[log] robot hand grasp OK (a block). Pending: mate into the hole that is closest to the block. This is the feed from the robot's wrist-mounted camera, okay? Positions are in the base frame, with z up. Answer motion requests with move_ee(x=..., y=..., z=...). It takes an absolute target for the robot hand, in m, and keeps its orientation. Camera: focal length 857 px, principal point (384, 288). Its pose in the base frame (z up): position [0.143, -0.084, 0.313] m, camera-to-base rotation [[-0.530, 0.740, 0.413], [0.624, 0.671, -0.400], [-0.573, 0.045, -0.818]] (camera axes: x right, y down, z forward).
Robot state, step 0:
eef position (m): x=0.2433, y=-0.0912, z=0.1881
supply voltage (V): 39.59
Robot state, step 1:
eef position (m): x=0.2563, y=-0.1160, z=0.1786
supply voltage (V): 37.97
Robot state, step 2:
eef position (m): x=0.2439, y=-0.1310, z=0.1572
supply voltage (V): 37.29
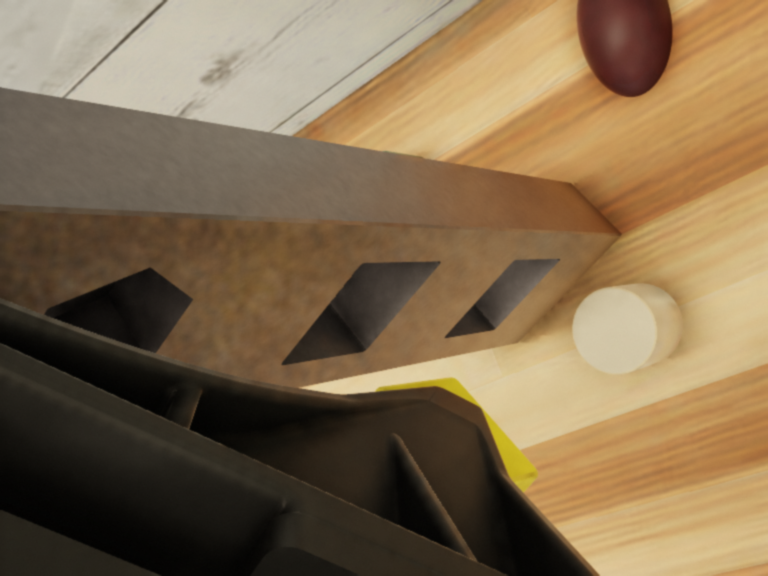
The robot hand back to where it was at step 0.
move_ee(x=0.2433, y=-0.0912, z=0.1881)
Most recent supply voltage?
37.29 V
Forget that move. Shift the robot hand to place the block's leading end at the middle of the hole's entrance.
move_ee(x=0.2385, y=-0.1599, z=0.1387)
